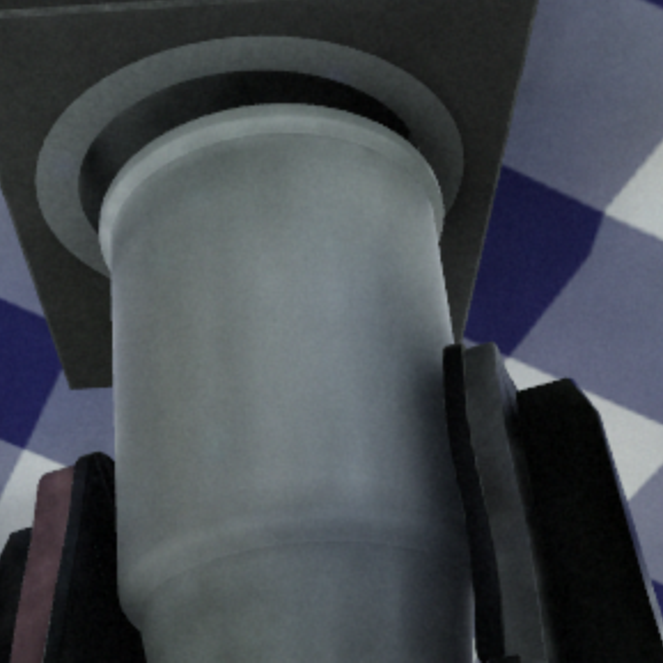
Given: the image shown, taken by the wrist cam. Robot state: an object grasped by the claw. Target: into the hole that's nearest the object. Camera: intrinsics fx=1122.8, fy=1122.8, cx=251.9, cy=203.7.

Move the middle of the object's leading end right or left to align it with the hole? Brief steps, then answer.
Leading end at x=271, y=224, hole at x=251, y=190
Gap along the axis ≈ 6.7 mm
Pushed straight in, it lands at x=267, y=185
Its miss has a component of 17.1 px right
Scale that way ≈ 7.21 px/mm
Offset = 17.1 / 7.21 = 2.4 mm
=> left

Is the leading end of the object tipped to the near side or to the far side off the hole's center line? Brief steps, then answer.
If it were straight, the object would be seen about 54° from end-on
It's seen about 50° from end-on
Its tail end leans 54 - 50 = 4° to the near side, so its leading end points to the far side
=> far side

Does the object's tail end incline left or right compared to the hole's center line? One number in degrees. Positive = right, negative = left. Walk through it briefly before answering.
Leading end at x=271, y=224
50 mm back along its center line: x=304, y=587
If it were straight, that would be at x=302, y=597
The difference has a component of 1.7 px right
At about 9.38 px/mm, that's 1.7 / 9.38 = 0.2 mm
Its tail end leans asin(0.2 / 50) = 0° that way
=> 0

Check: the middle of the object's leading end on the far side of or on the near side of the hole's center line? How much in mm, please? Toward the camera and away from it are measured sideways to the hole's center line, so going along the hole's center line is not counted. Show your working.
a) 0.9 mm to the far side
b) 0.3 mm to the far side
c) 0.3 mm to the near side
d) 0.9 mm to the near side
Leading end at x=271, y=224, hole at x=251, y=190
Gap along the axis ≈ 6.7 mm
Pushed straight in, it lands at x=267, y=185
Its miss has a component of 3.8 px to the near side
Scale that way ≈ 4.46 px/mm
Offset = 3.8 / 4.46 = 0.9 mm
=> d

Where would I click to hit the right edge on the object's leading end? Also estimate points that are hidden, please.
x=440, y=210

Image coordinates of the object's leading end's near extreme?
x=262, y=102

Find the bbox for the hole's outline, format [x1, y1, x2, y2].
[79, 70, 421, 284]

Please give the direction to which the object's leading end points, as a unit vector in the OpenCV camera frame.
[-0.06, -0.76, 0.65]

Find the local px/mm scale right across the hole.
7.2
